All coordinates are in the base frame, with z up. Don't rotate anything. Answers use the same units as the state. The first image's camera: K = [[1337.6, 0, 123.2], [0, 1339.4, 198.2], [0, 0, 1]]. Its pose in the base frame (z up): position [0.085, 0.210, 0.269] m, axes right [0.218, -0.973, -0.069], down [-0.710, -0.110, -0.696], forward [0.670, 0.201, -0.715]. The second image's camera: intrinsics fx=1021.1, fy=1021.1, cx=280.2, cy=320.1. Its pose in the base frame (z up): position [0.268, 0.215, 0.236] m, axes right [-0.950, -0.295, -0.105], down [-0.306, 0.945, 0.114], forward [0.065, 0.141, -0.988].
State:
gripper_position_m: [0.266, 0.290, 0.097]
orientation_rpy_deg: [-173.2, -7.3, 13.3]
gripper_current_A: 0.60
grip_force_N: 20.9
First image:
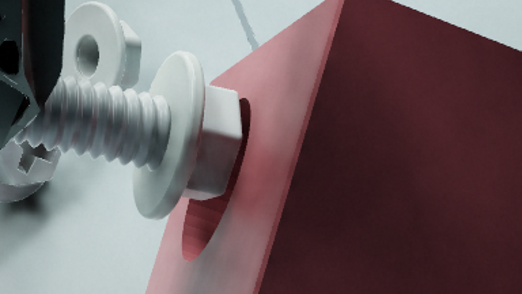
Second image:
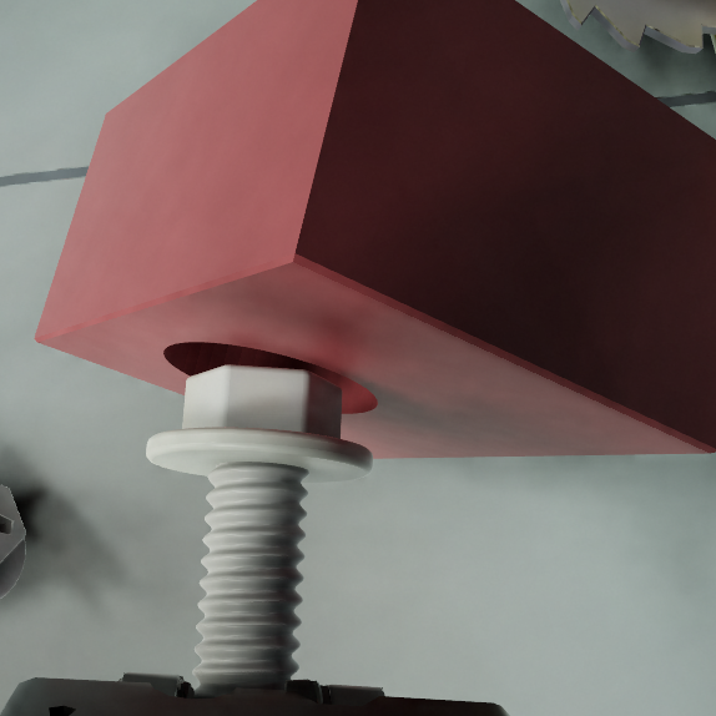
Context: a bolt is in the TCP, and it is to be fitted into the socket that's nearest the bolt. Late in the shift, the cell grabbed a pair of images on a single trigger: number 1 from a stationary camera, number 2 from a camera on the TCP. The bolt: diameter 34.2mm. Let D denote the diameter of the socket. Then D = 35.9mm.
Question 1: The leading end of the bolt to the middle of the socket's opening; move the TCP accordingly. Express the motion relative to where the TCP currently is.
[0.000, 0.002, -0.009]
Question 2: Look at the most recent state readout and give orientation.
[-173.2, -7.3, 13.3]
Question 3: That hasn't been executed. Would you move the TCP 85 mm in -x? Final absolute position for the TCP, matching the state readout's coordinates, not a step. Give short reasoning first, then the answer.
Now at [0.266, 0.290, 0.097]
Move by [-0.085, 0.000, 0.000]
x: 0.266 - 0.085 = 0.181
y: 0.290 + 0.000 = 0.290
z: 0.097 + 0.000 = 0.097
Final answer: [0.181, 0.290, 0.097]
